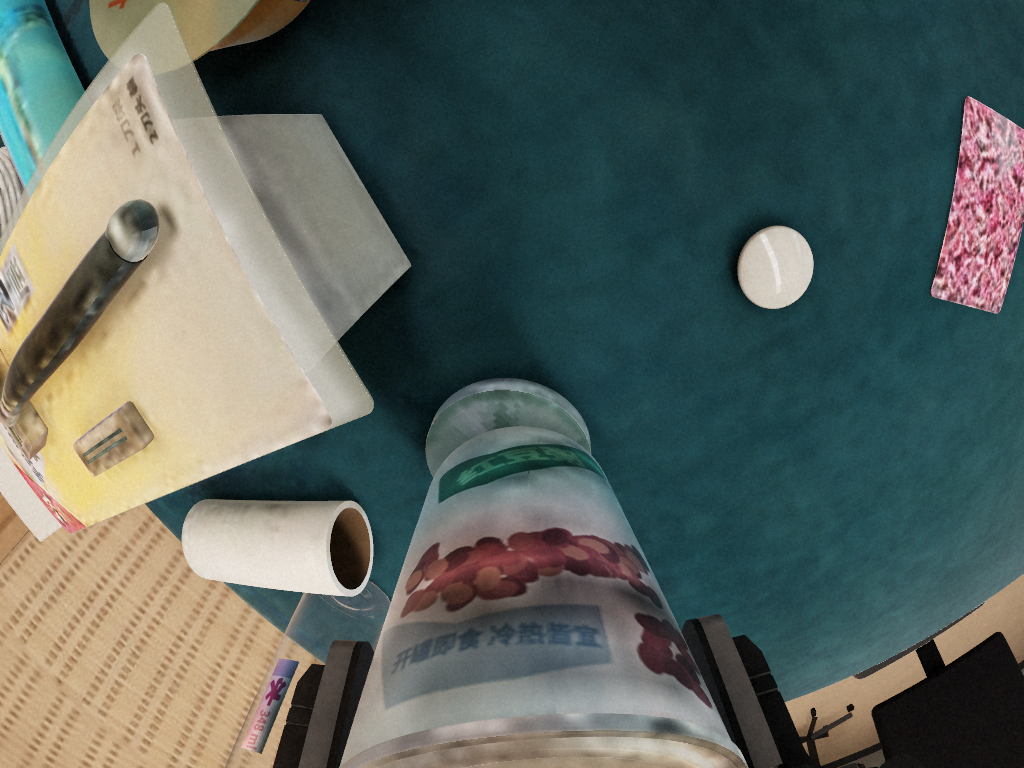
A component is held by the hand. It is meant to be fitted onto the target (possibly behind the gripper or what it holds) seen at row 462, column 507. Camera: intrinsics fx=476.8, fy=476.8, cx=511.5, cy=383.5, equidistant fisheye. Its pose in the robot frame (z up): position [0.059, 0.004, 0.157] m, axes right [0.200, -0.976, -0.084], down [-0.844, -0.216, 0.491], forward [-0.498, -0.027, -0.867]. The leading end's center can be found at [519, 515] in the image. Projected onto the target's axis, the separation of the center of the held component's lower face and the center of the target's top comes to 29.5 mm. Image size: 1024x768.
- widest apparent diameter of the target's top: 167 px
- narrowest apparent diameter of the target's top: 129 px
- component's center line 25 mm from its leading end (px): [522, 554]
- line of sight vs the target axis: 39 degrees
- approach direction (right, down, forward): [0.08, -0.49, 0.87]
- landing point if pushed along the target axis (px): [525, 462]
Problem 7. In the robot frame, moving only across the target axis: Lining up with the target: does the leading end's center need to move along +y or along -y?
+y
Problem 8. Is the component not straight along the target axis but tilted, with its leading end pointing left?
yes
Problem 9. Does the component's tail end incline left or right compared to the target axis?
right
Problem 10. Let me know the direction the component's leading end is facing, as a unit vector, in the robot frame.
[-0.31, 0.04, -0.95]
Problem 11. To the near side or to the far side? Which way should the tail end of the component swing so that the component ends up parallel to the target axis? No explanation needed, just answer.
far side
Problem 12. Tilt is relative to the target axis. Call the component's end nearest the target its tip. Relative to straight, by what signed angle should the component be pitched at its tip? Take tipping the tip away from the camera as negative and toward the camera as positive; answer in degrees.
+18°
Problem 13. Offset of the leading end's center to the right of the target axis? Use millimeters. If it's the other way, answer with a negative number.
+7.0
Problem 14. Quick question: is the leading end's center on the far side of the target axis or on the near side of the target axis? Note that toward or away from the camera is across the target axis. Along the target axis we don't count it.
near side
